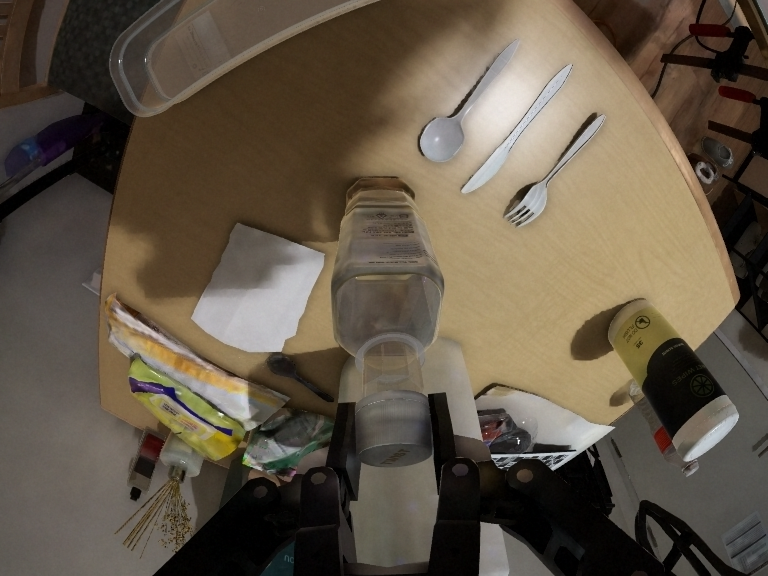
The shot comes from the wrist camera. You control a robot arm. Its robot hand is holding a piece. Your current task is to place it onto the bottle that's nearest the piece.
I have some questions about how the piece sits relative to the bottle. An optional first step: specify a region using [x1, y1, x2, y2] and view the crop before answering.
[330, 380, 450, 500]
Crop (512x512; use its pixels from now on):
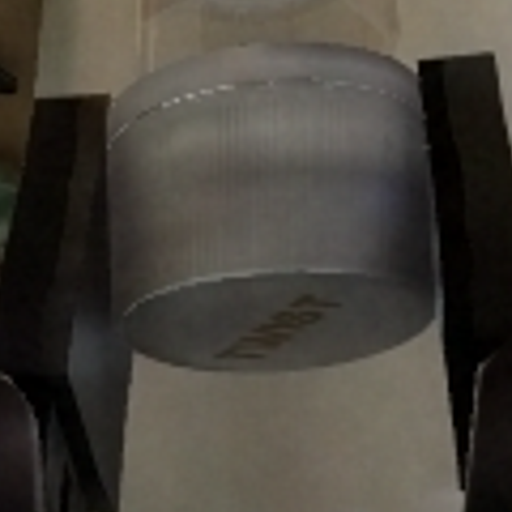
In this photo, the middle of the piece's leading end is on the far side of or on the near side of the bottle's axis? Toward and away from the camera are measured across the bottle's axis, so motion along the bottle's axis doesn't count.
Far side
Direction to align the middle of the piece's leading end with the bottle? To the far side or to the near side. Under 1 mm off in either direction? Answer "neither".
Near side
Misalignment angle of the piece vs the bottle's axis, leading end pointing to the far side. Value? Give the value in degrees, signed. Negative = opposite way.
-10
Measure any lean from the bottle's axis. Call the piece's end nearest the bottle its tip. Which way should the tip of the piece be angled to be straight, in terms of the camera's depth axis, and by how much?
Away from the camera, 10°
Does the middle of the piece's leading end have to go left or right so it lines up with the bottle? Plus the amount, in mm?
Right, 0.3 mm
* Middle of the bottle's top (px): [266, 61]
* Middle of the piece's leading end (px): [267, 121]
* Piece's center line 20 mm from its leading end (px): [279, 313]
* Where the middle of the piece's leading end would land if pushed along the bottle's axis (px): [264, 83]
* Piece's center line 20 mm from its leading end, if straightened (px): [277, 298]
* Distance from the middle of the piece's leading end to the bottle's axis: 3.5 mm
